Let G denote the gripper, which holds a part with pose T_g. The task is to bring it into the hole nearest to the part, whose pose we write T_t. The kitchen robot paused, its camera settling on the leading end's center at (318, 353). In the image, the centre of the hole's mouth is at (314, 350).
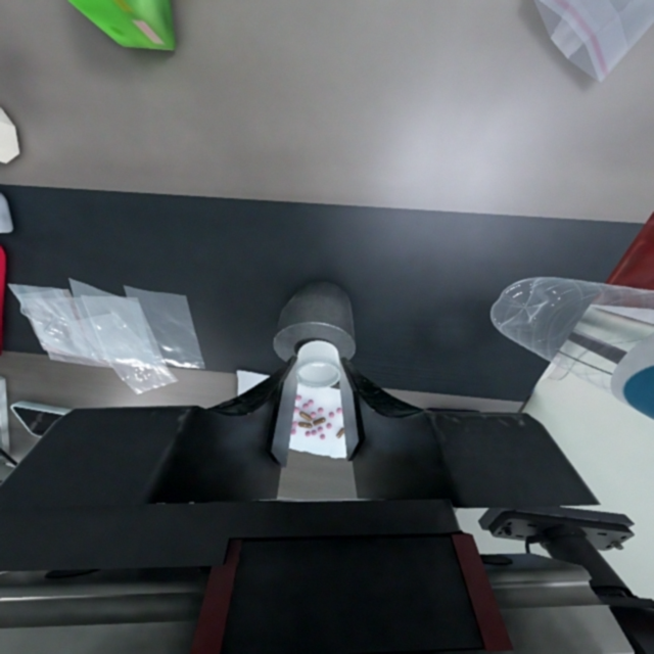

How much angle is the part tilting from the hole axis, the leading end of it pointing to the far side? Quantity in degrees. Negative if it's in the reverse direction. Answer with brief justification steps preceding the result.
Leading end at (318, 353)
20 mm back along its center line: (317, 375)
If it were straight, that would be at (316, 377)
The difference has a component of 1.9 px to the near side
At about 0.65 px/mm, that's 1.9 / 0.65 = 2.9 mm
Its rear end leans asin(2.9 / 20) = 8° that way, so its leading end points to the far side
=> +8
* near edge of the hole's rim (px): (315, 337)
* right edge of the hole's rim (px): (335, 351)
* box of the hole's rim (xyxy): [293, 337, 335, 360]
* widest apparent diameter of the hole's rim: 41 px
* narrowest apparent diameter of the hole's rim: 23 px
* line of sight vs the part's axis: 49°
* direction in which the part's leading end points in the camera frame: [-0.02, -0.65, 0.76]
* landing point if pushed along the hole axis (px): (318, 350)
